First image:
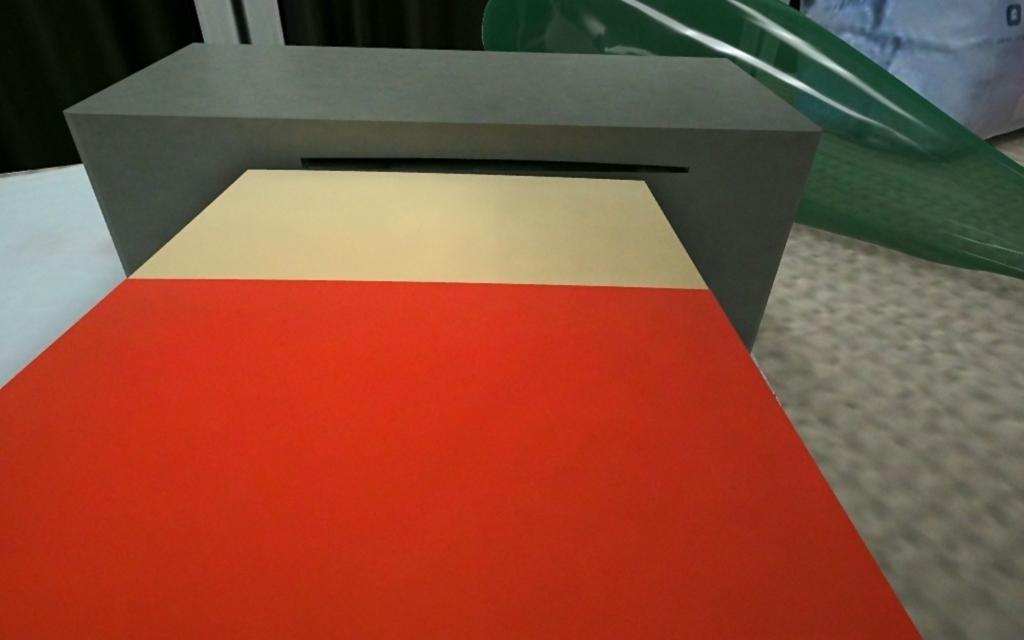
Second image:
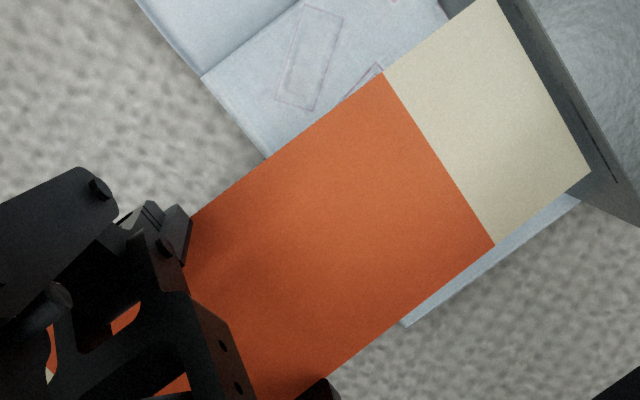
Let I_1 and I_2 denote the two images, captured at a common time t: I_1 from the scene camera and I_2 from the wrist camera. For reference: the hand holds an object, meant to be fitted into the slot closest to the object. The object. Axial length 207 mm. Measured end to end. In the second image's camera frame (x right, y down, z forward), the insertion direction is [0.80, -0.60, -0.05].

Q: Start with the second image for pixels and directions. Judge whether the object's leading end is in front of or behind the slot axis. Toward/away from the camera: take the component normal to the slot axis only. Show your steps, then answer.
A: The second image: leading end at [543, 85], slot at [569, 98]
The first image: leading end at [447, 175], slot at [497, 164]
Let g be the gap along the axis, d the offset away from the second image's camera, and s the offset downward in the second image
s ≈ -8.0 mm
In the second image it looks 3.3 mm out along the axis: 0.93 g + 0.36 d + 0.01 s = 3.3
In the first image it looks 1.8 mm out along the axis: 0.36 g + 0.87 d - 0.34 s = 1.8
Solving: g = 4.8 mm, d = -3.0 mm
=> in front
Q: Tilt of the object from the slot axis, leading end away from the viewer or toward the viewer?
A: away
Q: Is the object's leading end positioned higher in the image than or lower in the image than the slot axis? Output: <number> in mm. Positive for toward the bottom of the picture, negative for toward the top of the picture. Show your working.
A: Leading end at [543, 85], slot at [569, 98]
Gap along the axis ≈ 4.7 mm
Pushed straight in, it lands at [556, 76]
Its miss has a component of 26.0 px toward the top of the picture
Scale that way ≈ 3.25 px/mm
Offset = 26.0 / 3.25 = 8.0 mm
=> -8.0
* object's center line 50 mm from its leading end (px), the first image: [408, 330]
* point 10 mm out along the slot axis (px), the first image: [497, 187]
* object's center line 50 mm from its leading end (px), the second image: [415, 184]
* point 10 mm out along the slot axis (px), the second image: [543, 118]
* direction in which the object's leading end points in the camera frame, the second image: [0.79, -0.61, 0.02]
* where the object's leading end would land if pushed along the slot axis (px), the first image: [449, 165]
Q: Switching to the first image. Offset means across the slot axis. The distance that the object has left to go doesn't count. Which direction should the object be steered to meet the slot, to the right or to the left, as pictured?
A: It should be steered to the right.
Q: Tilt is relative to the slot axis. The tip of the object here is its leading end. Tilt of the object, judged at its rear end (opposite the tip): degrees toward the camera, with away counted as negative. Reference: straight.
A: 4°
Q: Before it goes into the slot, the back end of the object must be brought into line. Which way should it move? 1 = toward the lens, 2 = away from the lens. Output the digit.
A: 2
